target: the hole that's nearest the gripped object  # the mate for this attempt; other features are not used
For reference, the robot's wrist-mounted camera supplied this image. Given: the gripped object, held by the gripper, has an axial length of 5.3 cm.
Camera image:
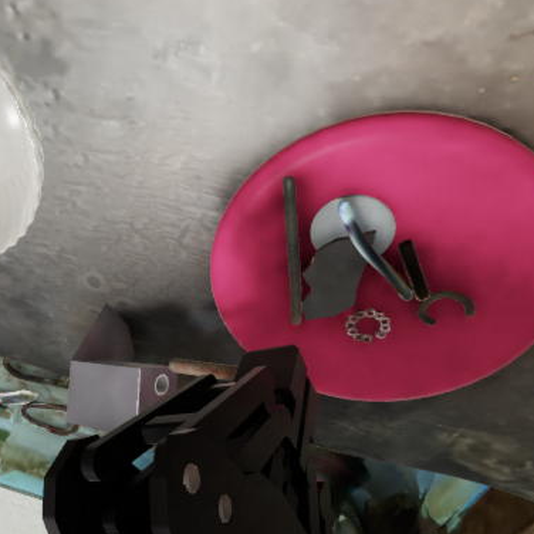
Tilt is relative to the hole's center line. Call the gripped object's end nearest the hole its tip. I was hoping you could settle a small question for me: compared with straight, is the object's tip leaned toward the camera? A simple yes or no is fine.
No
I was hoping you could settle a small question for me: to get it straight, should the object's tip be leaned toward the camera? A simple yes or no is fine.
Yes
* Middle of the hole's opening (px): (161, 384)
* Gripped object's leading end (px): (170, 364)
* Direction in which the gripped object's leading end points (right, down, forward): [-0.70, 0.05, 0.71]
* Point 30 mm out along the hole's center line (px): (230, 394)
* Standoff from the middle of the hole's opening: 4.8 mm
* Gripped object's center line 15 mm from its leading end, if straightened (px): (204, 368)
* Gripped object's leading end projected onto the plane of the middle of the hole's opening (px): (160, 363)
